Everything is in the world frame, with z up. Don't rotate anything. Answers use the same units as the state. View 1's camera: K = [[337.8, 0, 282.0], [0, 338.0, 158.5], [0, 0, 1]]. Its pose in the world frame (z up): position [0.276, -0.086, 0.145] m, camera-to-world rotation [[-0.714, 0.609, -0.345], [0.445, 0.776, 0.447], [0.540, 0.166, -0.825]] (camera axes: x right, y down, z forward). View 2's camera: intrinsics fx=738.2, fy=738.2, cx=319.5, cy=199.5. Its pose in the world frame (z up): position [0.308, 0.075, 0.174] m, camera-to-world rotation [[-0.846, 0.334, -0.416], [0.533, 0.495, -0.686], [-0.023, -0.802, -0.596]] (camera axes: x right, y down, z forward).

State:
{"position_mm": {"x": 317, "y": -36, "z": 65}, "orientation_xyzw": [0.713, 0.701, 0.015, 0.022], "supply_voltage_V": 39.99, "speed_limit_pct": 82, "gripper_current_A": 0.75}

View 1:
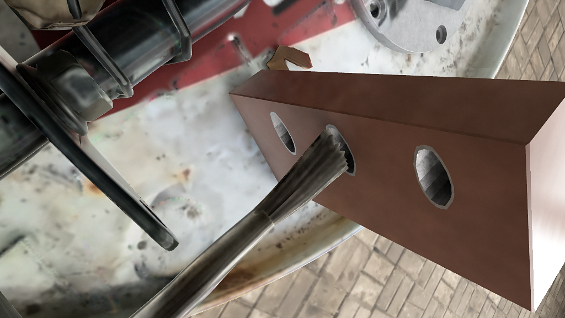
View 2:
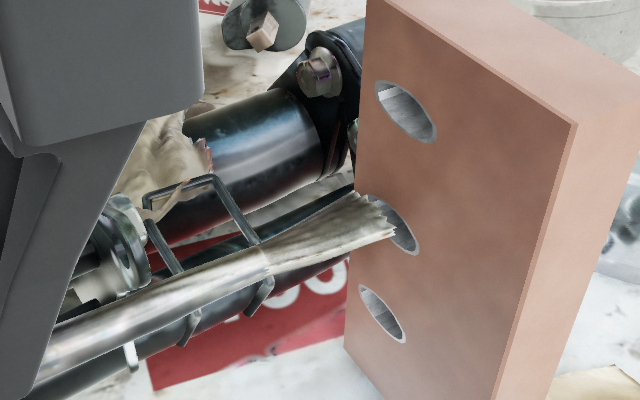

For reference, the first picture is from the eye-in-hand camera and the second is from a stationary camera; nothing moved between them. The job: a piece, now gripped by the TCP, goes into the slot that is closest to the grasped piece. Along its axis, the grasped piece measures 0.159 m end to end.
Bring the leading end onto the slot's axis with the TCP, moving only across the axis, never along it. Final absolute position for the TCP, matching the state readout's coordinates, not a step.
{"x": 317, "y": -33, "z": 63}
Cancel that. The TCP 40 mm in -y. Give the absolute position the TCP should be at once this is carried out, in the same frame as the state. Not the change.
{"x": 317, "y": -76, "z": 65}
